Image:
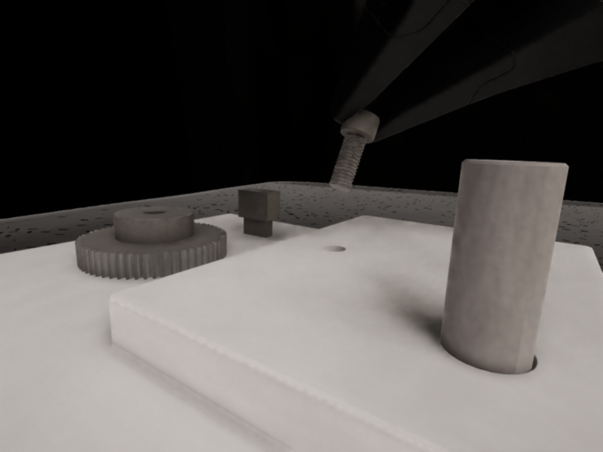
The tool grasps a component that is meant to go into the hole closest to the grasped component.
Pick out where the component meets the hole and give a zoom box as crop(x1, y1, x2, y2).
crop(230, 70, 430, 270)
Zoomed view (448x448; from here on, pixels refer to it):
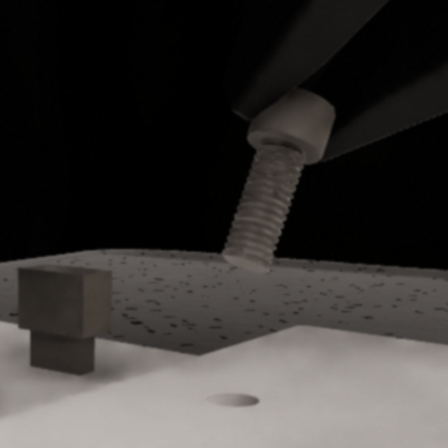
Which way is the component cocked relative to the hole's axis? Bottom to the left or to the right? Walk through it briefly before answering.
Bottom at (244, 264)
20 mm back along its center line: (282, 149)
If it were straight, that would be at (251, 137)
The difference has a component of 32.9 px to the right
At about 6.28 px/mm, that's 32.9 / 6.28 = 5.2 mm
Its back end leans asin(5.2 / 20) = 15° that way, so its bottom points to the left
Answer: left
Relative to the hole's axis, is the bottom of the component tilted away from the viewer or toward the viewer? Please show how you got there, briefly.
If it were straight, the component would be seen about 84° from end-on
It's seen about 102° from end-on
Its back end leans 102 - 84 = 18° away from the viewer, so its bottom points toward the viewer
Answer: toward
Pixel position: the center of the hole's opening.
(232, 398)
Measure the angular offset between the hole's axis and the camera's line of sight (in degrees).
75
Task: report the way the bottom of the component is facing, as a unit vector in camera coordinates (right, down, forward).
[-0.32, 0.94, -0.07]
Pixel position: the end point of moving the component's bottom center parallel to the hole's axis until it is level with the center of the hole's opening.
(237, 400)
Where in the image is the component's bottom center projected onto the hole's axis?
(239, 263)
